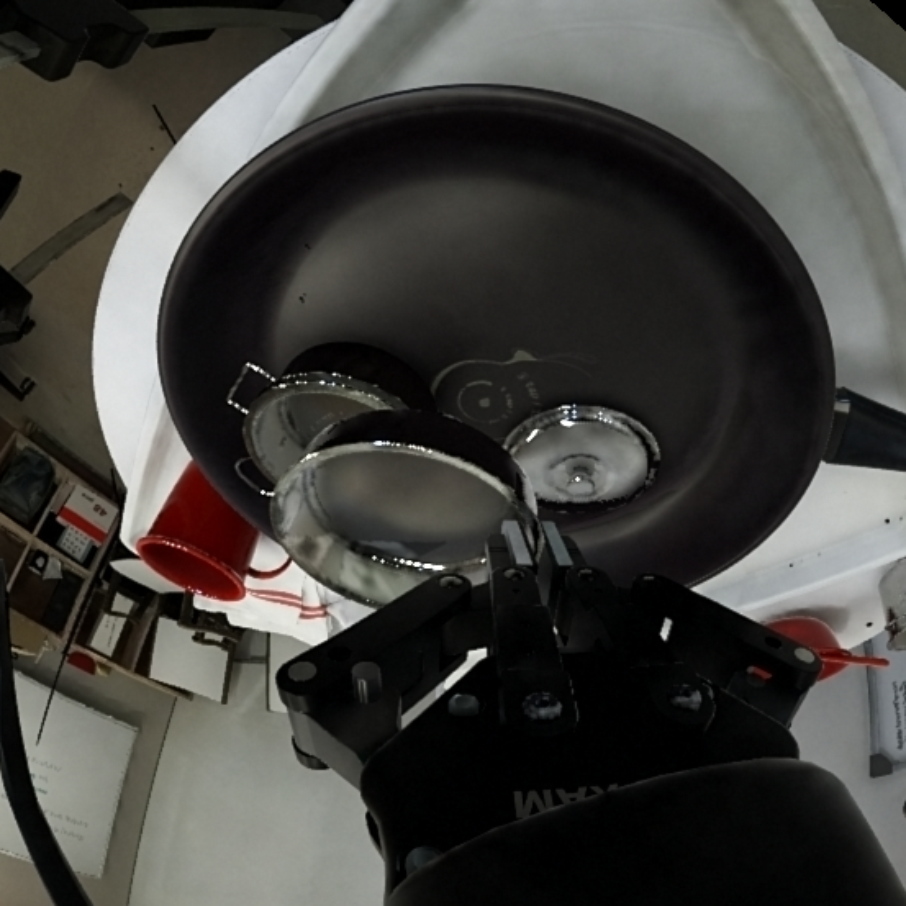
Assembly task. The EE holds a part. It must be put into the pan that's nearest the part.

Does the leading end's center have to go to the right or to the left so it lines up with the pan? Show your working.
Leading end at [415, 499], pan at [478, 477]
Gap along the axis ≈ 29.9 mm
Pushed straight in, it lands at [429, 442]
Its miss has a component of 55.0 px to the left
Scale that way ≈ 2.32 px/mm
Offset = 55.0 / 2.32 = 23.7 mm
So: Right

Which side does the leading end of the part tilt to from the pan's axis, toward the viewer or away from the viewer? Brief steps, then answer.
If it were straight, the part would be seen about 55° from end-on
It's seen about 49° from end-on
Its rear end leans 55 - 49 = 6° toward the viewer, so its leading end points away from the viewer
So: Away

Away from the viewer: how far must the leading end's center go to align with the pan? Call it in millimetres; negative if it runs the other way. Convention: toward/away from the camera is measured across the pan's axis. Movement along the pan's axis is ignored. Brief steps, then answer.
Leading end at [415, 499], pan at [478, 477]
Gap along the axis ≈ 29.9 mm
Pushed straight in, it lands at [429, 442]
Its miss has a component of 24.9 px toward the viewer
Scale that way ≈ 1.51 px/mm
Offset = 24.9 / 1.51 = 16.5 mm
So: +16.5

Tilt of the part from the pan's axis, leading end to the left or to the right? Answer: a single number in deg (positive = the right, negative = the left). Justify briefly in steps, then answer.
Leading end at [415, 499]
20 mm back along its center line: [405, 541]
If it were straight, that would be at [404, 544]
The difference has a component of 0.4 px to the right
At about 2.81 px/mm, that's 0.4 / 2.81 = 0.1 mm
Its rear end leans asin(0.1 / 20) = 0° that way
So: 0

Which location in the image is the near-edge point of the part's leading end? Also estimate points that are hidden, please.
[425, 408]
